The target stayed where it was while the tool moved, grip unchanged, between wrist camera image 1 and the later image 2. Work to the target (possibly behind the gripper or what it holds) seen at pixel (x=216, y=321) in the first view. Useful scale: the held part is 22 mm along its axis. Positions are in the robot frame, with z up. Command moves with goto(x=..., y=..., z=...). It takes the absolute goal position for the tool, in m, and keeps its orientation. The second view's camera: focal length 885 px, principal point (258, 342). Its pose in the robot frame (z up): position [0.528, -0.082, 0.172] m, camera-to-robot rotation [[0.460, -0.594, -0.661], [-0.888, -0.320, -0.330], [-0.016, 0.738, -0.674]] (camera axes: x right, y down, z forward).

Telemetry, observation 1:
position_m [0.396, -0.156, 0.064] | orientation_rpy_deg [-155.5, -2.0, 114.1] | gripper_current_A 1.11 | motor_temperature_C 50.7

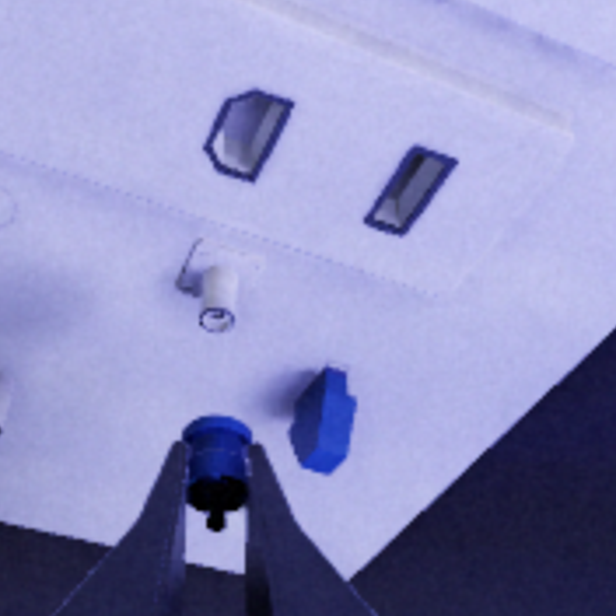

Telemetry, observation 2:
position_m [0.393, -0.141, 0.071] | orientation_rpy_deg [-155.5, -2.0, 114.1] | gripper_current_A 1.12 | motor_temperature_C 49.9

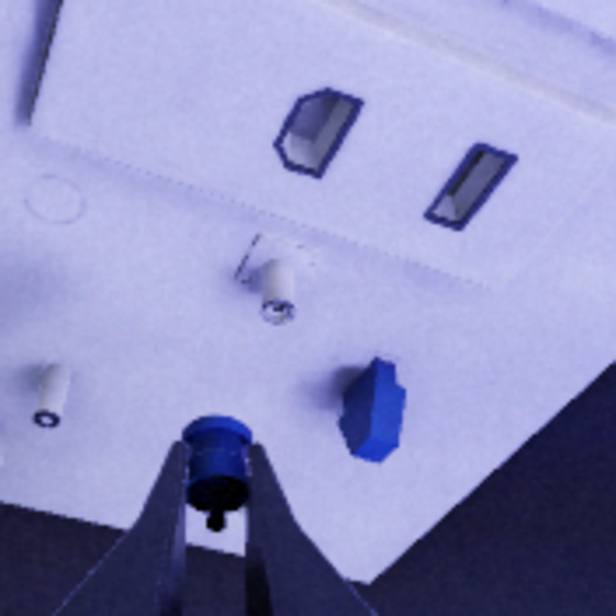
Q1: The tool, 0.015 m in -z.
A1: goto(x=0.393, y=-0.141, z=0.056)
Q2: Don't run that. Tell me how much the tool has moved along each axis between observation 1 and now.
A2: [-0.003, 0.015, 0.007]
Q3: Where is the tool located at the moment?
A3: [0.393, -0.141, 0.071]
